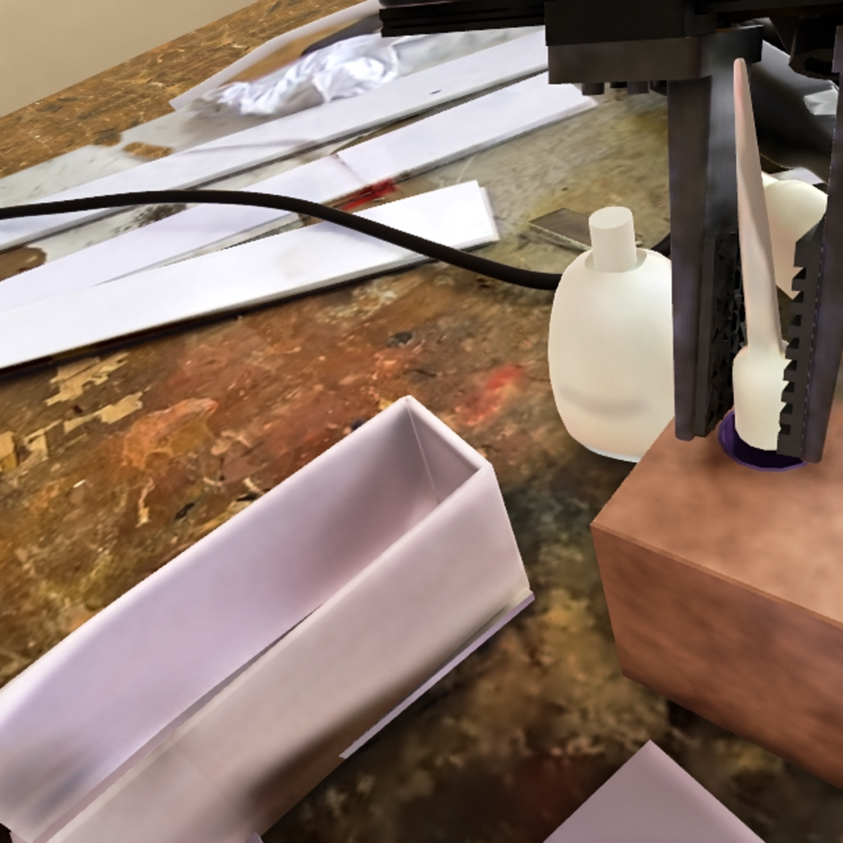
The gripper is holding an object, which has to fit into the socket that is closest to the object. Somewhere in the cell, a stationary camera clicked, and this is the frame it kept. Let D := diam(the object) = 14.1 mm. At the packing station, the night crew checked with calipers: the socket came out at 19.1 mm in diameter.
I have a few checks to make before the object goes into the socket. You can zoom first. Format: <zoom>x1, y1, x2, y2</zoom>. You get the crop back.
<zoom>413, 120, 843, 550</zoom>
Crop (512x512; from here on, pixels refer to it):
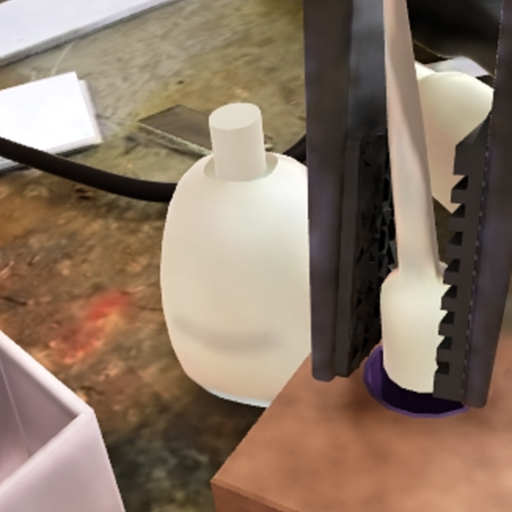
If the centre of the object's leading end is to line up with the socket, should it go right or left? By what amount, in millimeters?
0.1 mm left
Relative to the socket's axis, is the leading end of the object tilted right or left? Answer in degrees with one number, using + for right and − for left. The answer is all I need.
3
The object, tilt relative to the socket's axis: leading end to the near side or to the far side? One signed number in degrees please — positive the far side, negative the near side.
5
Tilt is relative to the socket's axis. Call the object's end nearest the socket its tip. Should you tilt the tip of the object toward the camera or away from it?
toward
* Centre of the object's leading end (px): [428, 359]
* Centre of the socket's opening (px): [427, 372]
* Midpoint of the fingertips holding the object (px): [415, 361]
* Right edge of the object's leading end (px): [475, 358]
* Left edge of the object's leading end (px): [383, 361]
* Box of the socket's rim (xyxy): [368, 334, 489, 414]
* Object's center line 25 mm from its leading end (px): [418, 252]
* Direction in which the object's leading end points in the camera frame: [0.33, 0.65, 0.68]
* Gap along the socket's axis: 3.1 mm
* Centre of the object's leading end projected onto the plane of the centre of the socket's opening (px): [428, 372]
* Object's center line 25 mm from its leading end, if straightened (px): [427, 243]
